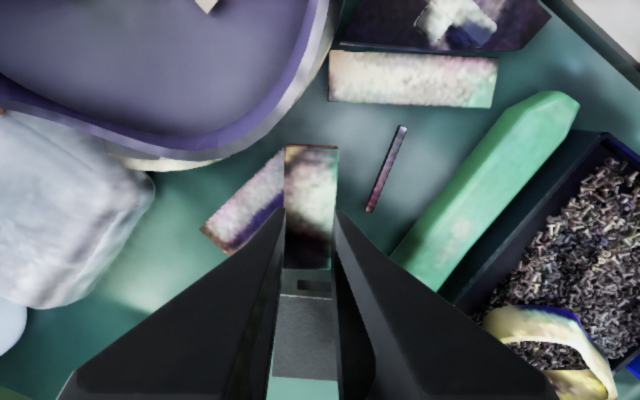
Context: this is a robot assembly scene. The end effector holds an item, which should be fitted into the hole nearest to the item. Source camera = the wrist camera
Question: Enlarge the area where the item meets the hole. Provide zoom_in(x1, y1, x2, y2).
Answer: zoom_in(210, 120, 460, 370)
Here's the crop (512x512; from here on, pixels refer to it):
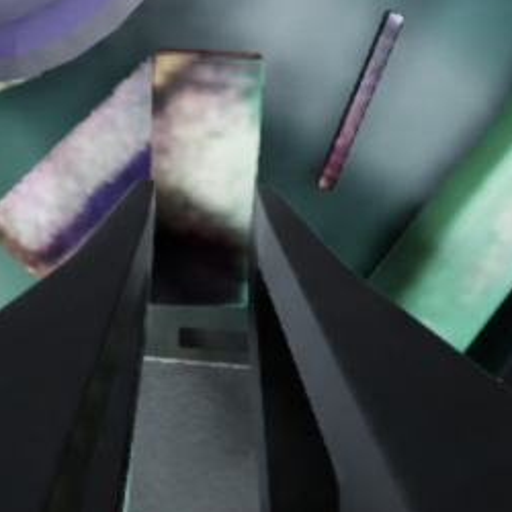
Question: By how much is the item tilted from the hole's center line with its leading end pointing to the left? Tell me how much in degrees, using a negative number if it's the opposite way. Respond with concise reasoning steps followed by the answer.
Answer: Leading end at (198, 299)
30 mm back along its center line: (204, 149)
If it were straight, that would be at (214, 150)
The difference has a component of 10.2 px to the left
At about 5.63 px/mm, that's 10.2 / 5.63 = 1.8 mm
Its rear end leans asin(1.8 / 30) = 3° that way, so its leading end points to the right
=> -3
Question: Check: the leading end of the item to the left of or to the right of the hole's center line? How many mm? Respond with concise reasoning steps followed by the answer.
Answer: Leading end at (198, 299), hole at (227, 340)
Gap along the axis ≈ 9.0 mm
Pushed straight in, it lands at (193, 339)
Its miss has a component of 33.9 px to the left
Scale that way ≈ 5.08 px/mm
Offset = 33.9 / 5.08 = 6.7 mm
=> 6.7 mm left
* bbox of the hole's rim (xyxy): [176, 326, 278, 355]
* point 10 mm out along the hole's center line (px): (233, 296)
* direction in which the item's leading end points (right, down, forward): [-0.05, 0.95, 0.30]
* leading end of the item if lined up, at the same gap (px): (232, 300)
